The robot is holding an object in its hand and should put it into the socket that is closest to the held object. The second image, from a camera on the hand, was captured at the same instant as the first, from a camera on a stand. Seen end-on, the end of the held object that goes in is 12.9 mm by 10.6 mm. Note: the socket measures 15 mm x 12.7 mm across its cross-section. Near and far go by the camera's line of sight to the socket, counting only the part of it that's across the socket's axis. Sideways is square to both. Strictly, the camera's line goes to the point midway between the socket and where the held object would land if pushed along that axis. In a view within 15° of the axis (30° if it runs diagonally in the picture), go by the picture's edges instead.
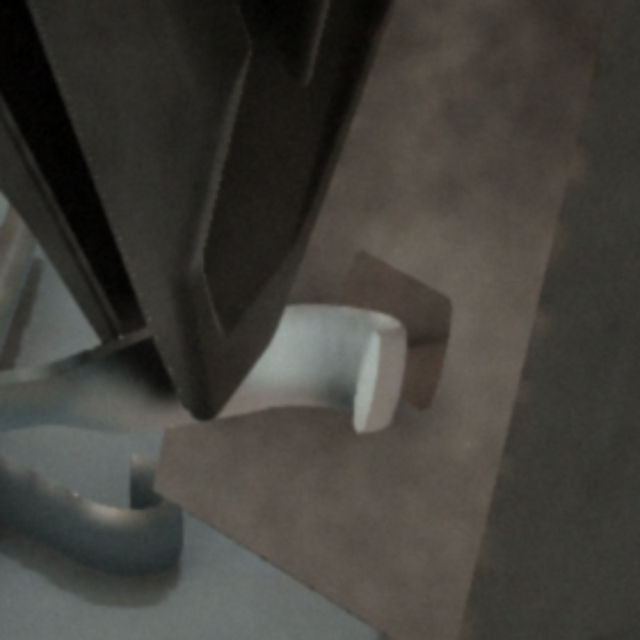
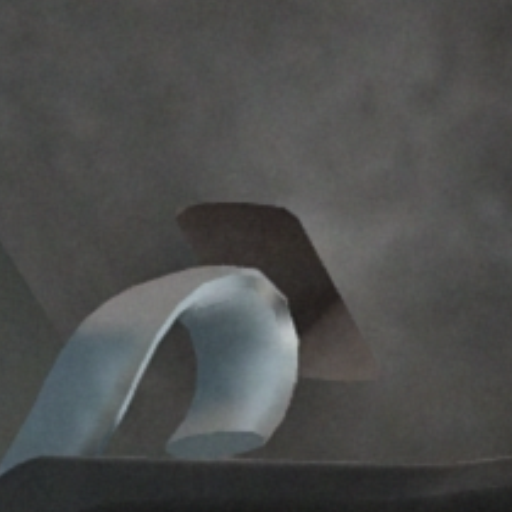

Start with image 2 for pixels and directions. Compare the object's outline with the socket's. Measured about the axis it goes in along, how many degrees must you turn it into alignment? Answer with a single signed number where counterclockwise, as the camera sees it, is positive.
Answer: -8 degrees

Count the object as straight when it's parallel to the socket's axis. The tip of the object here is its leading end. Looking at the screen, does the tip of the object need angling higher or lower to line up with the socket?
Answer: Lower

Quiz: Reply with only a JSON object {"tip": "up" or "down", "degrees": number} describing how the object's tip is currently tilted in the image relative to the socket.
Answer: {"tip": "up", "degrees": 13}

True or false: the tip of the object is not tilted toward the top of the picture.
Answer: False

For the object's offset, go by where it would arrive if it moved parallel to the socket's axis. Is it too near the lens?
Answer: No

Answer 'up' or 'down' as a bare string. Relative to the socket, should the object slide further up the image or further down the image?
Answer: down

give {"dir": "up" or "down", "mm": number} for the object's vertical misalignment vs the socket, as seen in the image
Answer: {"dir": "up", "mm": 2.3}

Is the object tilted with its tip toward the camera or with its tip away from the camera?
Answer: It's tilted 2° with its tip away from the camera.
